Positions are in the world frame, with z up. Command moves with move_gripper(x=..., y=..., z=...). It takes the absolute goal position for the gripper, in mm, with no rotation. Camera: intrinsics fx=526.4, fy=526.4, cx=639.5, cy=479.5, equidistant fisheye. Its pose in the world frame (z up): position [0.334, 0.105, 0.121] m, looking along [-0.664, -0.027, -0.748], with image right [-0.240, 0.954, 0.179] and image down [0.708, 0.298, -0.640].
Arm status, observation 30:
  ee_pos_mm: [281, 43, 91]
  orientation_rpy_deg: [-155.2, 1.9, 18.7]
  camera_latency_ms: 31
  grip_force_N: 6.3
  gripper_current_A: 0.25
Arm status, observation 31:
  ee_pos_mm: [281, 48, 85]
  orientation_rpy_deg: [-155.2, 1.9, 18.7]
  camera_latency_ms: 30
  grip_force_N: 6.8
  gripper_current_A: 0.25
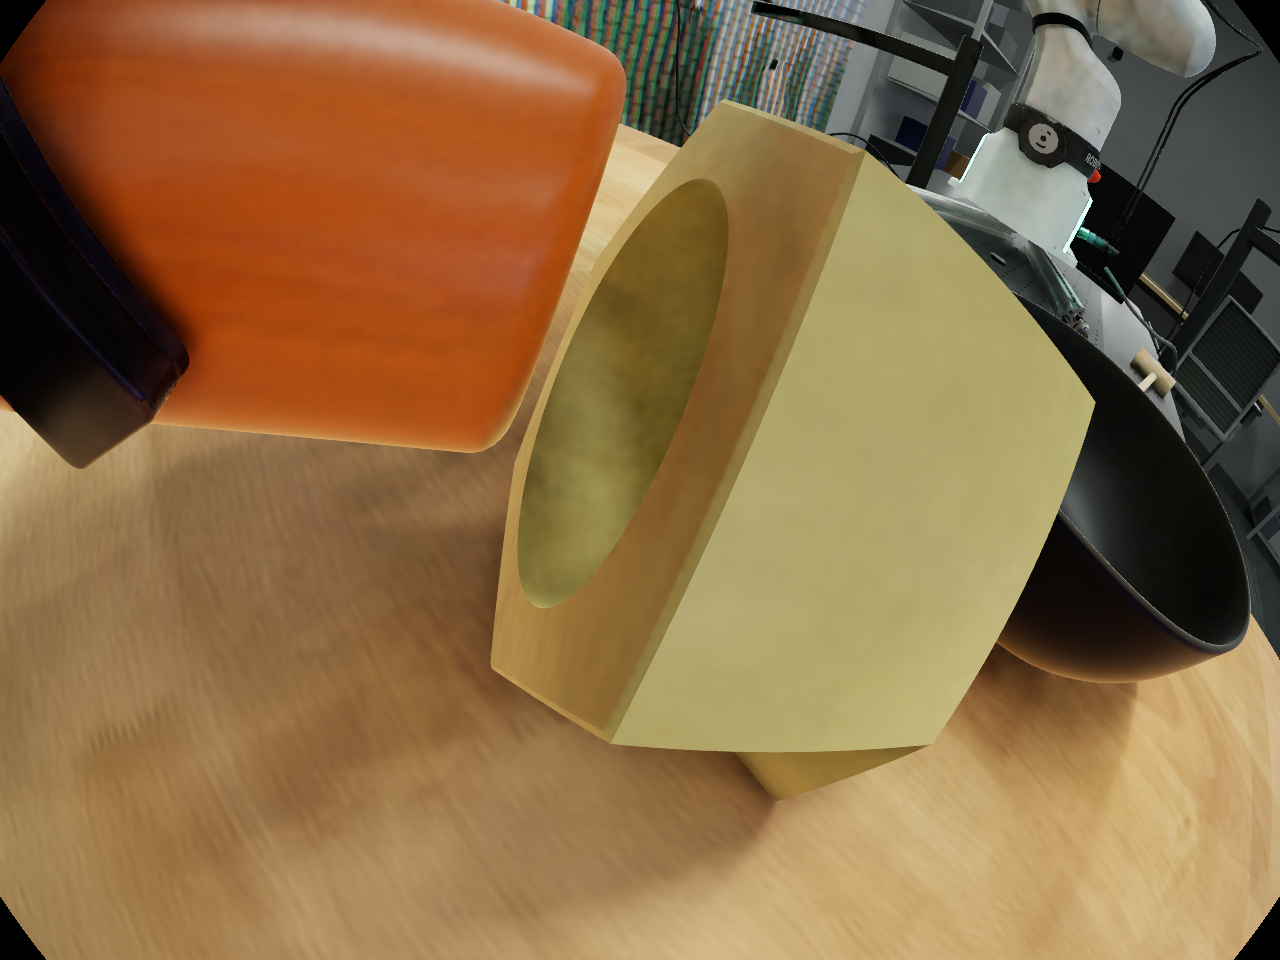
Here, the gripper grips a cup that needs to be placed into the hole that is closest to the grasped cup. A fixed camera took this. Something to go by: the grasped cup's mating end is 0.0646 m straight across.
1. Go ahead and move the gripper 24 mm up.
move_gripper(x=281, y=48, z=109)
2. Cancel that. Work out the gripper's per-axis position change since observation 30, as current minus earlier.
[0, 5, -6]
